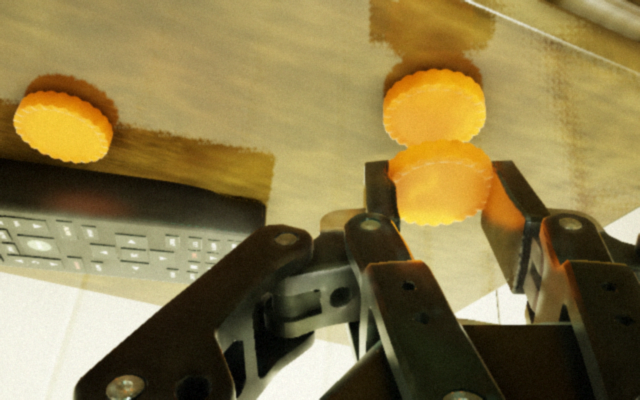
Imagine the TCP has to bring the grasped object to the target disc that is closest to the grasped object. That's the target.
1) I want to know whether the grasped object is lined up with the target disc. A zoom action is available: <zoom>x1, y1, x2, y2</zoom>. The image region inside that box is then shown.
<zoom>360, 20, 590, 250</zoom>
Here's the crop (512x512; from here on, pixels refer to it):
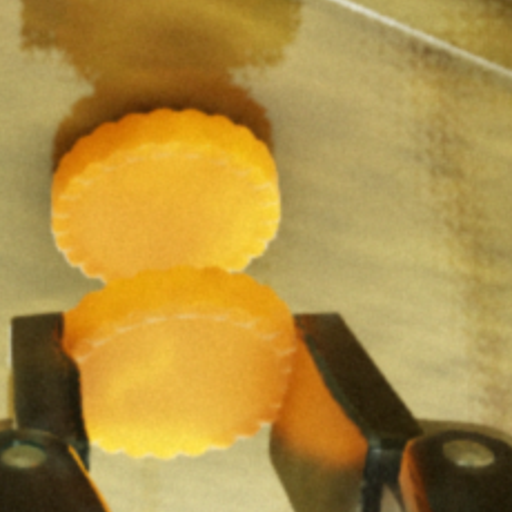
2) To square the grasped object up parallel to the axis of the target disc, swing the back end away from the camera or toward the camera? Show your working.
Leading end at (169, 347)
10 mm back along its center line: (178, 407)
If it were straight, that would be at (172, 411)
The difference has a component of 3.0 px toward the camera
At about 4.29 px/mm, that's 3.0 / 4.29 = 0.7 mm
Its back end leans asin(0.7 / 10) = 4° that way, so its leading end points away from the camera
Final answer: away
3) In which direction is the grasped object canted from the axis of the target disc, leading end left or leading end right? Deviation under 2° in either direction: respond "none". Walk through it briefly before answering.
Leading end at (169, 347)
10 mm back along its center line: (178, 407)
If it were straight, that would be at (172, 411)
The difference has a component of 6.1 px right
At about 8.07 px/mm, that's 6.1 / 8.07 = 0.8 mm
Its back end leans asin(0.8 / 10) = 5° that way, so its leading end points left
Final answer: left
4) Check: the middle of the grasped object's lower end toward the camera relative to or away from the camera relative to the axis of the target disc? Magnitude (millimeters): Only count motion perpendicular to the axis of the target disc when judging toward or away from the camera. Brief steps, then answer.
Leading end at (169, 347), target disc at (164, 224)
Gap along the axis ≈ 22.7 mm
Pushed straight on, it lands at (163, 216)
Its miss has a component of 8.3 px toward the camera
Scale that way ≈ 4.69 px/mm
Offset = 8.3 / 4.69 = 1.8 mm
Final answer: 1.8 mm toward
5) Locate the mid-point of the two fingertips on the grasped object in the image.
(167, 381)
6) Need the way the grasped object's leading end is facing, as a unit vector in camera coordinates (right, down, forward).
[0.01, -0.79, 0.61]
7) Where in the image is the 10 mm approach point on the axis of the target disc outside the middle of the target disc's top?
(167, 279)
